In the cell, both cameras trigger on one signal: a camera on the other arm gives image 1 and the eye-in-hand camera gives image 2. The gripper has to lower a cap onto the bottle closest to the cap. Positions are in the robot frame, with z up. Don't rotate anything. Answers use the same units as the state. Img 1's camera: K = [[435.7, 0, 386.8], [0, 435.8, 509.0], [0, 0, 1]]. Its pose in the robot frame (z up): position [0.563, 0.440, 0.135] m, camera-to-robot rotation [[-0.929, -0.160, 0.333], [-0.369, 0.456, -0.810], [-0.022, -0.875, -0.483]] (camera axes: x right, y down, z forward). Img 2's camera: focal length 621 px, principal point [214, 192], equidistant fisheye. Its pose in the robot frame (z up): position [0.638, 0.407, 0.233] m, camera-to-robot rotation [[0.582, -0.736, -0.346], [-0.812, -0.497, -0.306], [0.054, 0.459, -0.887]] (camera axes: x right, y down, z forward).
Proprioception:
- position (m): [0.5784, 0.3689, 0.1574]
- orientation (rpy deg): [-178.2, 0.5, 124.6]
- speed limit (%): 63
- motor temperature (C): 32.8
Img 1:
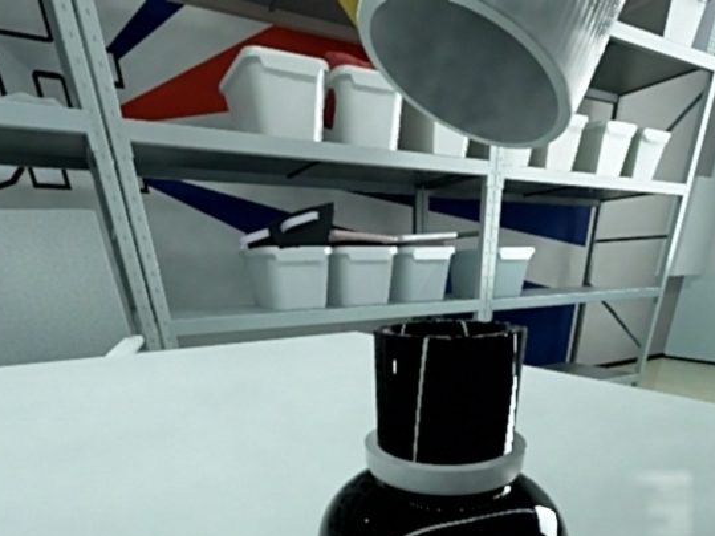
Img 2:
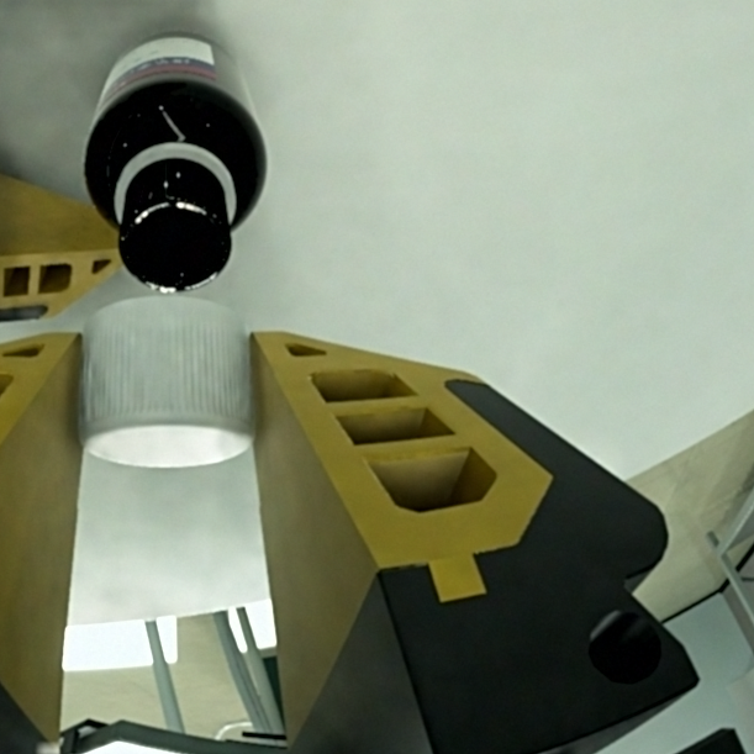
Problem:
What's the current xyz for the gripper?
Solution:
[0.5784, 0.3689, 0.1574]
